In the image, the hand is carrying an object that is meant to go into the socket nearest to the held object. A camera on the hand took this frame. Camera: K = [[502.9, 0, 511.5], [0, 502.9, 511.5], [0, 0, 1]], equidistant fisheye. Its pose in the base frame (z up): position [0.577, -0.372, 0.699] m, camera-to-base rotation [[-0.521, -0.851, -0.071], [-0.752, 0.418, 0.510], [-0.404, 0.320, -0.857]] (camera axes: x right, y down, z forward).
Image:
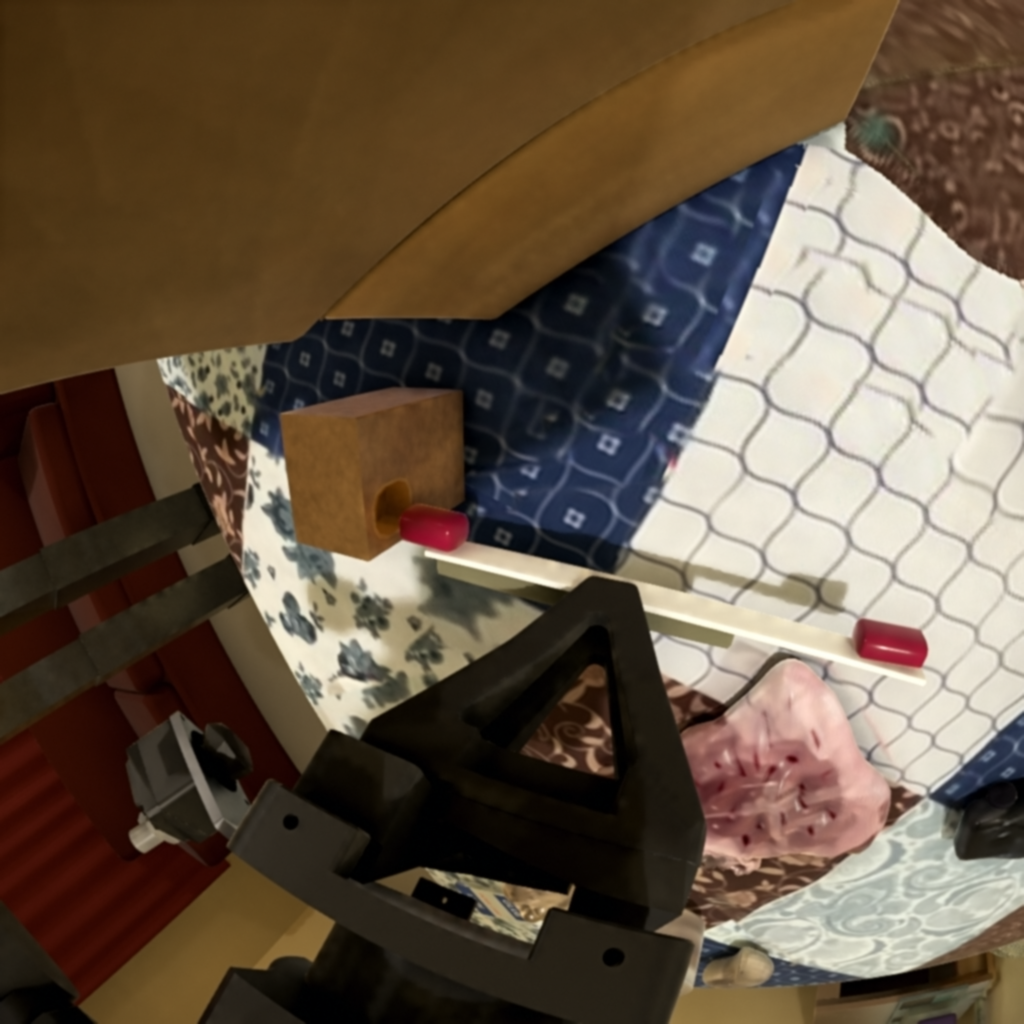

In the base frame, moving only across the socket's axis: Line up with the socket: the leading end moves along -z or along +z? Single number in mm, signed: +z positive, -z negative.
3

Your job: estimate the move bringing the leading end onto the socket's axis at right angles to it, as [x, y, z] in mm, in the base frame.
[3.9, -2.8, 2.5]

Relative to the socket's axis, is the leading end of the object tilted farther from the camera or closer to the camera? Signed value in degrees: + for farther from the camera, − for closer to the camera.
-1

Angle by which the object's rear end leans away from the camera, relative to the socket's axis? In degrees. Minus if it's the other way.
1

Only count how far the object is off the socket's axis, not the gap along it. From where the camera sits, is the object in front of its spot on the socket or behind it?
behind

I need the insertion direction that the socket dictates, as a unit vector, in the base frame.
[0.58, 0.82, 0.00]

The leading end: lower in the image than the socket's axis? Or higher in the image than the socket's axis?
lower

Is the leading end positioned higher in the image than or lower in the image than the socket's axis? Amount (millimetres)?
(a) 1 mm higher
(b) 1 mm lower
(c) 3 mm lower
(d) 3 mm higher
c

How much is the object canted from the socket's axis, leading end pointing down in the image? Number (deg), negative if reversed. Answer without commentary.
-3

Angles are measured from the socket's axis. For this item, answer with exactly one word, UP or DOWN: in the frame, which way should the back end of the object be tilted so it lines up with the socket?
UP
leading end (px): (408, 520)
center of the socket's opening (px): (393, 508)
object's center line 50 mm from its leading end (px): (549, 557)
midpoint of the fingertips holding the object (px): (611, 600)
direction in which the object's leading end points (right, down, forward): [-0.91, -0.21, 0.36]
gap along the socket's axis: 4 mm
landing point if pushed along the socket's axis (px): (398, 518)
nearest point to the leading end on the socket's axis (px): (403, 509)
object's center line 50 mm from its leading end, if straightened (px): (550, 548)
